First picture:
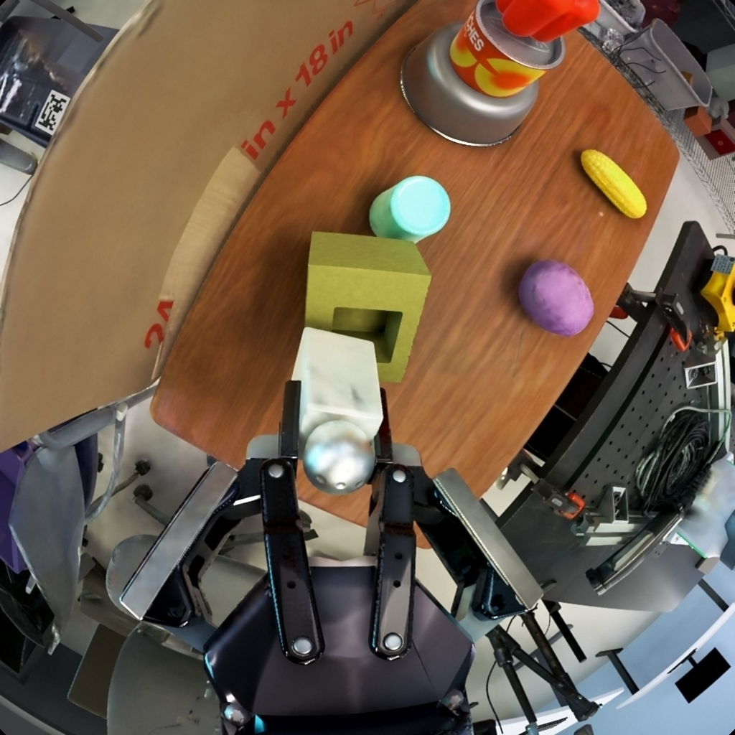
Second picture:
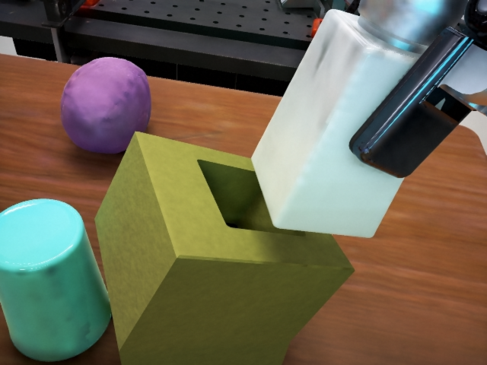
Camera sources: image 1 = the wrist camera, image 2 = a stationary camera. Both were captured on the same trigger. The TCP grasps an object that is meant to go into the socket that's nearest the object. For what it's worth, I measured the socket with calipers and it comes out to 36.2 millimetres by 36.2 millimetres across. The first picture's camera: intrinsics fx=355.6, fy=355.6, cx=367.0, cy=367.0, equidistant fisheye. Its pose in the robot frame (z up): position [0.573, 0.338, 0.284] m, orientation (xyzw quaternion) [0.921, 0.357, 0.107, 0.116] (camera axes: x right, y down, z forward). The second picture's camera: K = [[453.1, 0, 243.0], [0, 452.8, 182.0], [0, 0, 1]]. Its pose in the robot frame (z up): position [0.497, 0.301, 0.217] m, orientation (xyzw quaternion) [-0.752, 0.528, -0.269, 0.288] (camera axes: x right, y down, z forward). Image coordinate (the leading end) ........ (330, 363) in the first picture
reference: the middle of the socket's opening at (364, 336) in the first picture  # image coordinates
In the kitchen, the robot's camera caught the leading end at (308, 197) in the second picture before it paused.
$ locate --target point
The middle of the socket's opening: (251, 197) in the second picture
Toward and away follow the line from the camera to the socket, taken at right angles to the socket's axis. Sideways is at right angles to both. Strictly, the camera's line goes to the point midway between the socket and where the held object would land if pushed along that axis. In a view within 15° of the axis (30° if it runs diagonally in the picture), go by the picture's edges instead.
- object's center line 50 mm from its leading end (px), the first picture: (335, 429)
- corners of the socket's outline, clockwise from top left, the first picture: (334, 306), (403, 311), (390, 363), (328, 360)
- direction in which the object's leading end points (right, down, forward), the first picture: [-0.12, -0.52, 0.85]
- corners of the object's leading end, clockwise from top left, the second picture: (249, 158), (335, 172), (373, 240), (272, 229)
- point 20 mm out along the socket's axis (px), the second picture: (278, 156)
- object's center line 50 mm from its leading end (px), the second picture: (380, 60)
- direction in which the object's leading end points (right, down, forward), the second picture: [-0.31, 0.76, 0.56]
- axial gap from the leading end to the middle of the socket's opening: 17.8 mm
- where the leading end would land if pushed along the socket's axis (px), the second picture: (280, 233)
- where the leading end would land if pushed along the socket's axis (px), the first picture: (330, 342)

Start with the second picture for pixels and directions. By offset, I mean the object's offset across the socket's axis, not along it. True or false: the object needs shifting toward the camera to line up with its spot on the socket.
False

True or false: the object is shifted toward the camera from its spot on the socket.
True

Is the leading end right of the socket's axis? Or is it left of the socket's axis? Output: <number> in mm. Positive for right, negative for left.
16.4

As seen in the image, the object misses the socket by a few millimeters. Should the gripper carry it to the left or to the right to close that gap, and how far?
To the left, 16.4 mm

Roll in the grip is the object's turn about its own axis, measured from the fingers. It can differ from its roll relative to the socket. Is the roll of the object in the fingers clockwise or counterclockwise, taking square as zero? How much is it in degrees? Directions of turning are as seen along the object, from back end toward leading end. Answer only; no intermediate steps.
clockwise, 9°

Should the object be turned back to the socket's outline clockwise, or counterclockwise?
counterclockwise

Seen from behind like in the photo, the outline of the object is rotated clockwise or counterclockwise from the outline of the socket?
clockwise

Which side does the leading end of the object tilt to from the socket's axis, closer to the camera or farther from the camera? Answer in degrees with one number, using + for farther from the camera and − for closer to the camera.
8

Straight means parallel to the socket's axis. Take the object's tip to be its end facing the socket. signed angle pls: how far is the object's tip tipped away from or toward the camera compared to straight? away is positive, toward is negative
+8°

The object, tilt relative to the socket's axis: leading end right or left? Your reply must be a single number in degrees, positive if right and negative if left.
8

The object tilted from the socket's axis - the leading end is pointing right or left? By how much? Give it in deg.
right, 8°
